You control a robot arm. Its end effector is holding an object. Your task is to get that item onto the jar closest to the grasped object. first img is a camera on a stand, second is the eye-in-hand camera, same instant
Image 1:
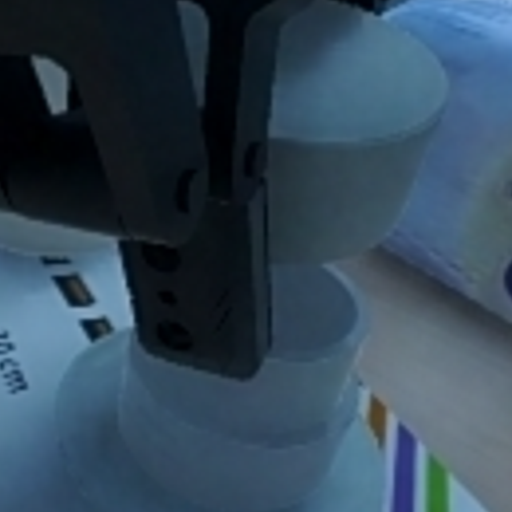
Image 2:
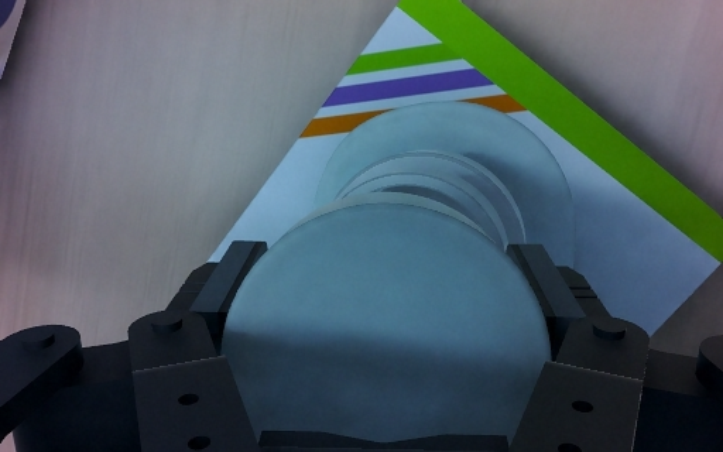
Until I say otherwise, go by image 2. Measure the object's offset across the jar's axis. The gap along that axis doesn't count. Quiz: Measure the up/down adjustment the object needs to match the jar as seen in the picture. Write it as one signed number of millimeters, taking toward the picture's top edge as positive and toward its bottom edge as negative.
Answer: +6.8 mm
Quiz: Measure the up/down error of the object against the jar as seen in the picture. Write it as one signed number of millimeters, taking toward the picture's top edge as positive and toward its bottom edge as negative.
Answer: -6.8 mm
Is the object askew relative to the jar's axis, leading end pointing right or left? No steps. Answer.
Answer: left
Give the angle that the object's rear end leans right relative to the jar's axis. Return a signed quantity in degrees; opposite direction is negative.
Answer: 11
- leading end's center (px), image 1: (262,168)
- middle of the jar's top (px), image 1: (265,289)
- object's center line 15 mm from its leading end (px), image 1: (278,96)
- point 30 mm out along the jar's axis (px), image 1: (304,154)
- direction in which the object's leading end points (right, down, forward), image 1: [-0.10, 0.70, 0.71]
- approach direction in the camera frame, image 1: [-0.17, 0.81, 0.57]
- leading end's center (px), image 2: (385,330)
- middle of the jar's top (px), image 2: (406,271)
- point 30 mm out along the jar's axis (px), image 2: (380,302)
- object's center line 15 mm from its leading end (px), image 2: (384,354)
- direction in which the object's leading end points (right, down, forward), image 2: [0.04, -0.12, 0.99]
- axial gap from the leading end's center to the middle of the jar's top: 24.7 mm
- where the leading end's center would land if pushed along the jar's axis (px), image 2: (406,300)
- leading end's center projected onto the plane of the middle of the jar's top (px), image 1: (235,278)
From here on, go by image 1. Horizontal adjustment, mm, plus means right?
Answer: 6.6 mm
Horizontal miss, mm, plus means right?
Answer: -6.6 mm
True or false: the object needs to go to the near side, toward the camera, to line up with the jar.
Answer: True
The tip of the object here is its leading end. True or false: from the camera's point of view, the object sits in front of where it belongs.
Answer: False
